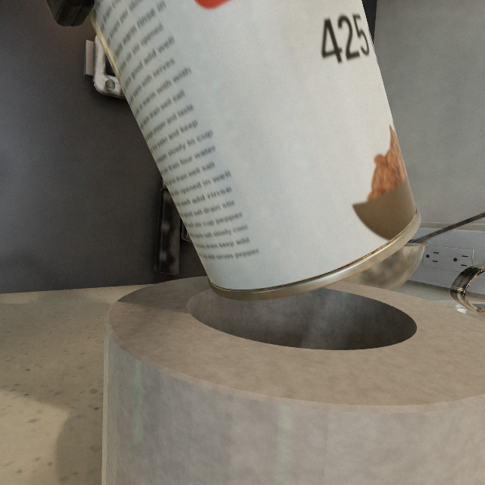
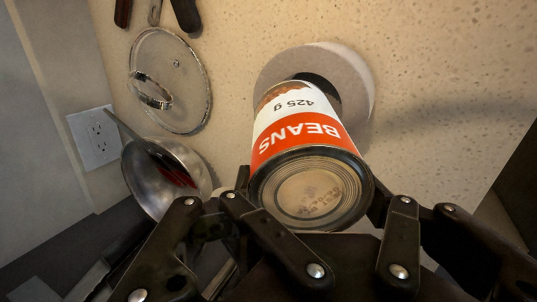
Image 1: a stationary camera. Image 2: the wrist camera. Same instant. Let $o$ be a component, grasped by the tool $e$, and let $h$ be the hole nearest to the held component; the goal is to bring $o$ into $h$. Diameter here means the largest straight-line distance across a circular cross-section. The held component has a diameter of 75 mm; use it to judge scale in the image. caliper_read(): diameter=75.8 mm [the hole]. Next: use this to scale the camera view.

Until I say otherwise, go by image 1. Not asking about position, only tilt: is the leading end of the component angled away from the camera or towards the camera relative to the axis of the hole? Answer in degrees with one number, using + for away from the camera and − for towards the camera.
16
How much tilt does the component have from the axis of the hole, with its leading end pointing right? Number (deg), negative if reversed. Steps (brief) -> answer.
Leading end at (306, 243)
50 mm back along its center line: (255, 106)
If it were straight, that would be at (315, 101)
The difference has a component of 56.5 px left
At about 2.99 px/mm, that's 56.5 / 2.99 = 18.9 mm
Its rear end leans asin(18.9 / 50) = 22° that way, so its leading end points right
Answer: 22
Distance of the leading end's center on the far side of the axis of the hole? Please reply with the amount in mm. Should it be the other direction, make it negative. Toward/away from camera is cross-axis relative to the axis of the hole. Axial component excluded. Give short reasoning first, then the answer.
Image 1: leading end at (306, 243), hole at (295, 306)
Image 2: leading end at (292, 117), hole at (304, 110)
Let g be the gap along the axis, d the offset away from image 1's camera, and s the offset to the right in image 1
s ≈ 2.2 mm
In image 1 it looks 22.5 mm out along the axis: 0.97 g + 0.26 d = 22.5
In image 2 it looks 13.7 mm out along the axis: 0.41 g + 0.91 d - 0.06 s = 13.7
Solving: g = 21.7 mm, d = 5.4 mm
Answer: 5.4
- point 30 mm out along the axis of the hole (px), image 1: (301, 221)
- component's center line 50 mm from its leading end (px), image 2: (298, 144)
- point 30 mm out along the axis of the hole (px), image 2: (294, 118)
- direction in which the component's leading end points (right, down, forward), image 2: [-0.01, -0.55, 0.84]
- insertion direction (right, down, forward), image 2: [0.44, -0.41, 0.80]
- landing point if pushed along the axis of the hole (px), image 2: (299, 111)
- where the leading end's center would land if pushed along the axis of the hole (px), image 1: (302, 303)
